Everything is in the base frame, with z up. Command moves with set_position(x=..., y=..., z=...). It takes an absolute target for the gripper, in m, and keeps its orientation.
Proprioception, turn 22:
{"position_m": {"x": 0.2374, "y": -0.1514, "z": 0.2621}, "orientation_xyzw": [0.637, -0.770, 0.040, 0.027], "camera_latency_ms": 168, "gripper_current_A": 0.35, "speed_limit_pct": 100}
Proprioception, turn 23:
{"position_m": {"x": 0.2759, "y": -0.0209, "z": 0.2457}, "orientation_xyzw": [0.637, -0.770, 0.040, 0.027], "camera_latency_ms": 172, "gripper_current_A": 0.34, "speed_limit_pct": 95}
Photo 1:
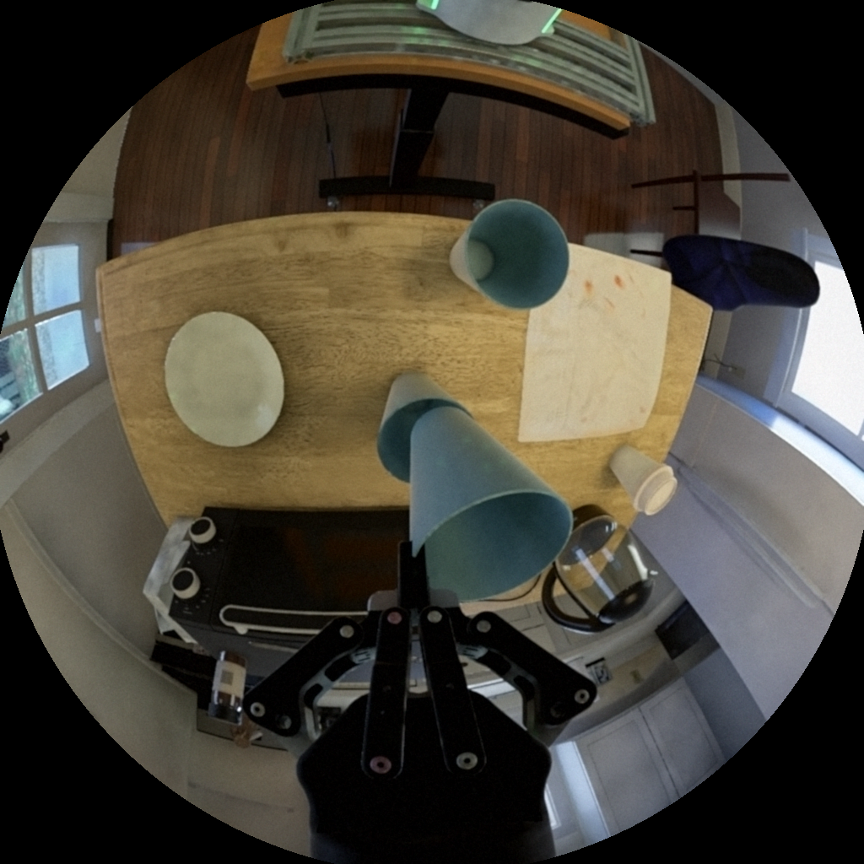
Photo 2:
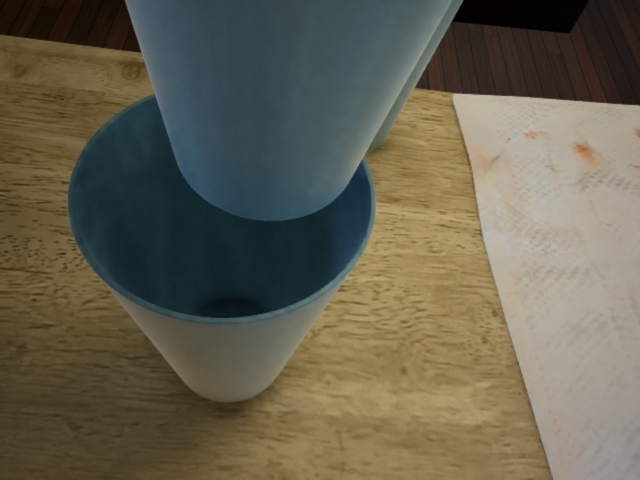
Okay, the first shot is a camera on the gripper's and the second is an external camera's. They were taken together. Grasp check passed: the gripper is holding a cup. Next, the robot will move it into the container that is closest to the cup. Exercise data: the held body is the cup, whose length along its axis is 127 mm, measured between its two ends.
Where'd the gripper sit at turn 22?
{"x": 0.2374, "y": -0.1514, "z": 0.2621}
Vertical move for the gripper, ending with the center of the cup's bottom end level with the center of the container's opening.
set_position(x=0.2759, y=-0.0209, z=0.2426)
